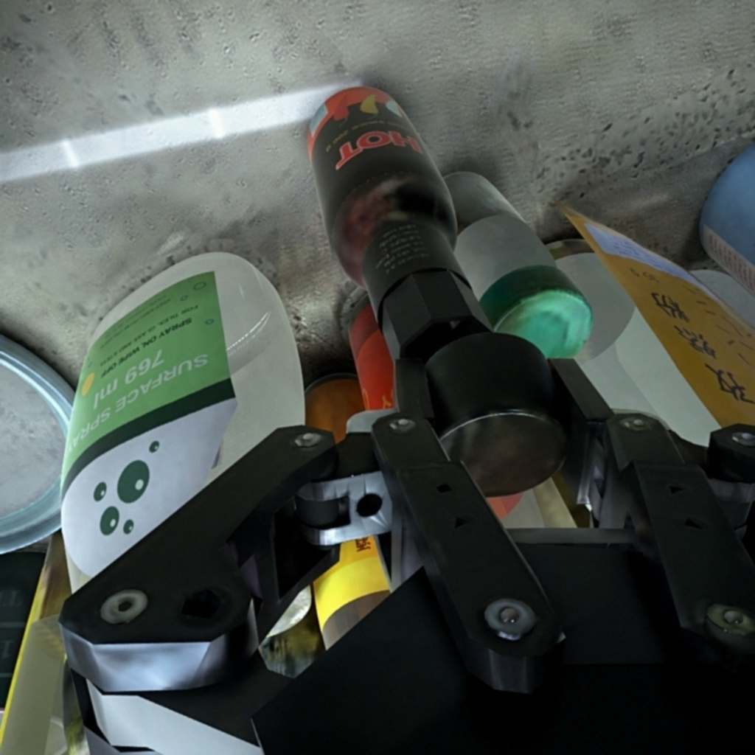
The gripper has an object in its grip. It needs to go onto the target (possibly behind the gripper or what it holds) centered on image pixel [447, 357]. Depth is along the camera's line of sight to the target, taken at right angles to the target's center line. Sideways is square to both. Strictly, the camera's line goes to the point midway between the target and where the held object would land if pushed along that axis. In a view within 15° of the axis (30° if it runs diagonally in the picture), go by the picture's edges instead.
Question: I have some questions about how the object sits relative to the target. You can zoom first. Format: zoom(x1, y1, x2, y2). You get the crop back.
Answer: zoom(300, 250, 580, 530)
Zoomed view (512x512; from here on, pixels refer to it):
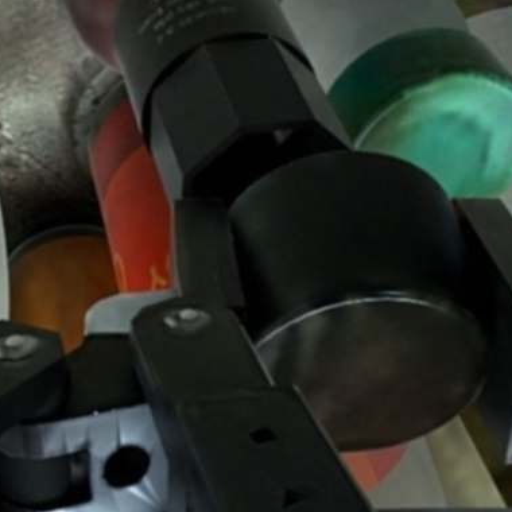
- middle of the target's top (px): (268, 196)
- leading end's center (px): (334, 240)
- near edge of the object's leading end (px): (298, 157)
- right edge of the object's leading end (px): (453, 204)
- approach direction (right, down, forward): [-0.19, -0.65, 0.73]
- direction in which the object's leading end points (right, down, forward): [-0.03, -0.70, 0.72]
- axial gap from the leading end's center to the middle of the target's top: 11.0 mm
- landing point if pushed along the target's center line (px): (311, 192)

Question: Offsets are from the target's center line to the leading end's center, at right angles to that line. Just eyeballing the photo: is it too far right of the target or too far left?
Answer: It's too far right.

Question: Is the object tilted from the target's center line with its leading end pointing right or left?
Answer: right

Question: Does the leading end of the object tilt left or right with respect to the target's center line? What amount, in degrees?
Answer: 10° right

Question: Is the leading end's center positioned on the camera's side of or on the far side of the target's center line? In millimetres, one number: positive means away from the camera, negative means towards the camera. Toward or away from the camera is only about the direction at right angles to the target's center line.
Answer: 3.0

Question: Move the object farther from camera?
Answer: No
